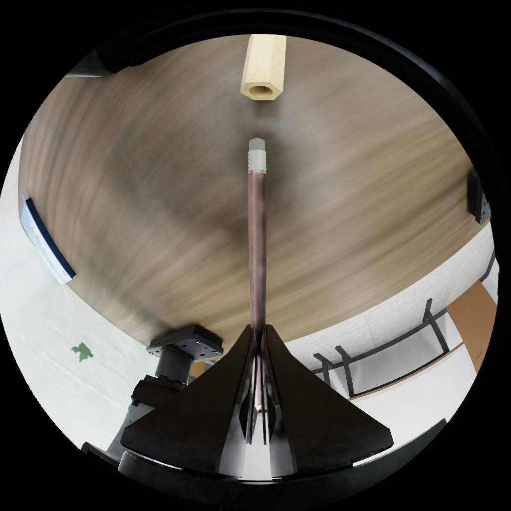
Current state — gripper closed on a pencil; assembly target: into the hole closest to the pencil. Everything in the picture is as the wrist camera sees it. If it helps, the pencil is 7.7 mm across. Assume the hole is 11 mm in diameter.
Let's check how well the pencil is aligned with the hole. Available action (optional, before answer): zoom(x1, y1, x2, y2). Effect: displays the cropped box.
zoom(190, 60, 350, 220)
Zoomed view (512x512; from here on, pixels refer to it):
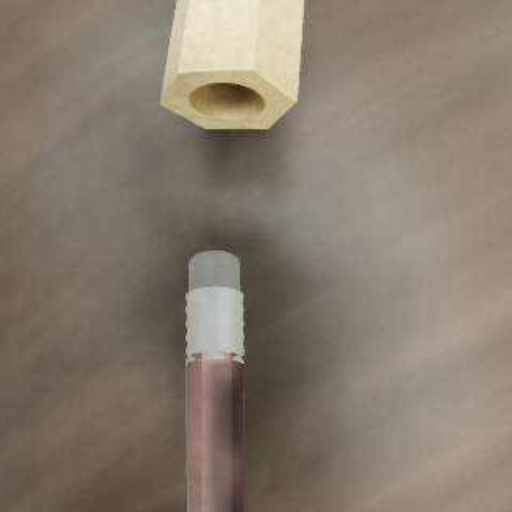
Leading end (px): (214, 257)
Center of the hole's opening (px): (226, 101)
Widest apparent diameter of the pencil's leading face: 51 px
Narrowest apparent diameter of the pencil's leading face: 19 px
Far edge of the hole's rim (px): (225, 119)
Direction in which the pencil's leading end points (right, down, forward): [-0.01, -0.97, -0.23]
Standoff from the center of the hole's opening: 26.9 mm
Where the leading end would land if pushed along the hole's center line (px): (230, 102)
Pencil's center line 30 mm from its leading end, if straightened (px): (194, 466)
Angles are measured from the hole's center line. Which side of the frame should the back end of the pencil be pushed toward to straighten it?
Left
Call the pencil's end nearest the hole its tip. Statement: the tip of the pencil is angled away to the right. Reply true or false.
false
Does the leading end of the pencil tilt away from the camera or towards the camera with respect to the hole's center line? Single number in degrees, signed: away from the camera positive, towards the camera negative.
5.5
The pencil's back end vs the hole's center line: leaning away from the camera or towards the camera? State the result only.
Towards
